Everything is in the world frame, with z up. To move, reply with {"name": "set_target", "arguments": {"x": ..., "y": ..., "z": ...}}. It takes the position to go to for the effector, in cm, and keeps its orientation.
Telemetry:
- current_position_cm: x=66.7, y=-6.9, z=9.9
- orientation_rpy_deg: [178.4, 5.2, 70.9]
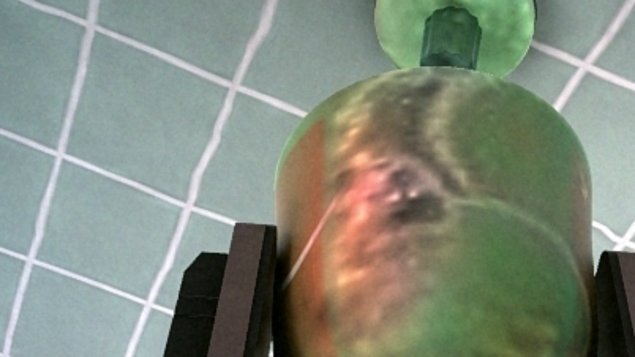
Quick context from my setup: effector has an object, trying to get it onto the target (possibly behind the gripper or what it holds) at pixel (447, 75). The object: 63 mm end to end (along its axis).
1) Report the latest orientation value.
[178.4, 5.2, 70.9]

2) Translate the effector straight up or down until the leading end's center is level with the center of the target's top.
{"name": "set_target", "arguments": {"x": 66.7, "y": -6.9, "z": 5.2}}
